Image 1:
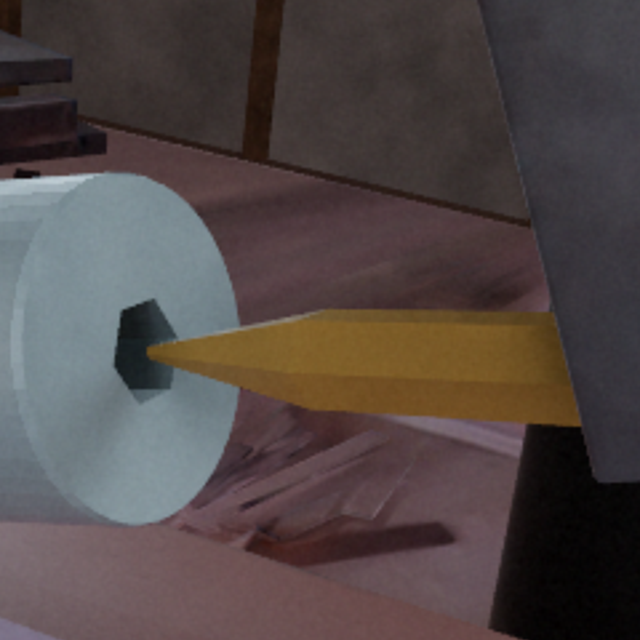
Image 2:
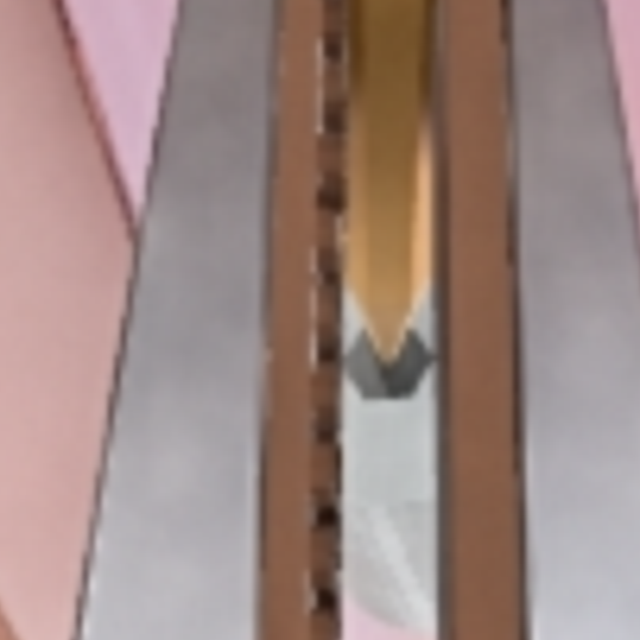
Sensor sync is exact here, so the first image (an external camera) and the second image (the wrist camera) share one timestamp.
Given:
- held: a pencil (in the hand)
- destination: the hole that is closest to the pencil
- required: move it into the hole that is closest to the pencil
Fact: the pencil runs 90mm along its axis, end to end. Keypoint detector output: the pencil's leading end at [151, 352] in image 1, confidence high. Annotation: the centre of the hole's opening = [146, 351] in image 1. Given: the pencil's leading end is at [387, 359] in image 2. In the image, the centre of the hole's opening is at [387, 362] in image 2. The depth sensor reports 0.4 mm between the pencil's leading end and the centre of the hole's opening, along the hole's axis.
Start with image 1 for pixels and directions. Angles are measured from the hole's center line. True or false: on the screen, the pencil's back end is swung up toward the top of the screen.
False
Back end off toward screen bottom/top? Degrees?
Toward screen bottom, 2°
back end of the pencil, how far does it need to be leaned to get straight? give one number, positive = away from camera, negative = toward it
+9°
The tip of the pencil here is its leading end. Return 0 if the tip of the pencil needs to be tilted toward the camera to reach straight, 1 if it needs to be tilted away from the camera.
0
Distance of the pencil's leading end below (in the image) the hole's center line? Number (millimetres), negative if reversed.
0.1
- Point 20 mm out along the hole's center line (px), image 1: [420, 347]
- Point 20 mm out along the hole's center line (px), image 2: [341, 236]
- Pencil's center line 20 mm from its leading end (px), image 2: [388, 230]
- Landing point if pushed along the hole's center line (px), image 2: [387, 361]
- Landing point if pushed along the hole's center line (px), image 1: [146, 352]
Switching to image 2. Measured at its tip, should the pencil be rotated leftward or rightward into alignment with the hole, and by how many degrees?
Rightward, 9°
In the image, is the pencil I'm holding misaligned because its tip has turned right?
No
